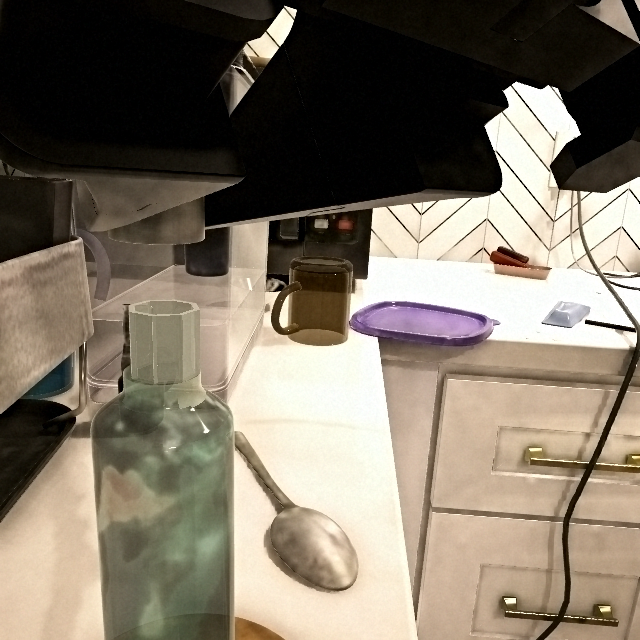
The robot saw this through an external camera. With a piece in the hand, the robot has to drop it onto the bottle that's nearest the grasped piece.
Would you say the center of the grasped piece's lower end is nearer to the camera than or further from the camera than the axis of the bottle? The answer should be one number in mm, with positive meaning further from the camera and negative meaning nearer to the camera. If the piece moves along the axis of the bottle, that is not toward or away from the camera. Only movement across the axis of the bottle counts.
2.8

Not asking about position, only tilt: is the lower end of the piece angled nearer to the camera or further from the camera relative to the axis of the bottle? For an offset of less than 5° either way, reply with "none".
none
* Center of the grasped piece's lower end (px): (157, 237)
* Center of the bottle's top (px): (164, 307)
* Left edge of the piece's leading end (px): (108, 236)
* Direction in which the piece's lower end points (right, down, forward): [-0.06, 0.96, 0.28]
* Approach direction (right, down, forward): [-0.05, 0.97, 0.25]
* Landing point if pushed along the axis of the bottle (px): (159, 304)
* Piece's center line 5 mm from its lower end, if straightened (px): (157, 217)
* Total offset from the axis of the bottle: 3.1 mm
